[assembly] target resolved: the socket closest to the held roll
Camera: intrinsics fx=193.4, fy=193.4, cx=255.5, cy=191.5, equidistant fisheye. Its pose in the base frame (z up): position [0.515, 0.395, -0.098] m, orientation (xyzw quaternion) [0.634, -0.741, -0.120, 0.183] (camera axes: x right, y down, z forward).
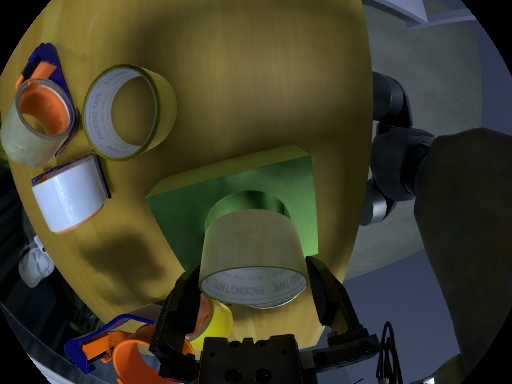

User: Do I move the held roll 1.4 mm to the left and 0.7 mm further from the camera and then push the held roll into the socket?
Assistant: No. Swing the held roll's tail end 5.5° to the right and 15.3° nearer to the camera, pivoting on its leading end. Then make that move, and push it straight in.
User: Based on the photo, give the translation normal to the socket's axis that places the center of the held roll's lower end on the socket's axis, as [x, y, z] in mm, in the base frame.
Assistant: [-0.7, 1.4, 0.0]
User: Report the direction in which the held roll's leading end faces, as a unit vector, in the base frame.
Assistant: [0.26, -0.10, -0.96]
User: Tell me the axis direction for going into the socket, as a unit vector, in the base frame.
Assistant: [0.00, 0.00, -1.00]
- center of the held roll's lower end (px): (252, 241)
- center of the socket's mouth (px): (248, 230)
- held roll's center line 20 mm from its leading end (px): (252, 261)
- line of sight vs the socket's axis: 36.0°
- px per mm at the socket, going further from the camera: 0.9
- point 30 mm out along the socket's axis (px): (251, 251)
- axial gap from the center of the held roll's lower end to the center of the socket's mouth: 17.5 mm
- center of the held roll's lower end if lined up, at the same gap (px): (250, 242)
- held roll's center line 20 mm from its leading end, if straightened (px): (254, 257)
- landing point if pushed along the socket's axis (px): (250, 229)
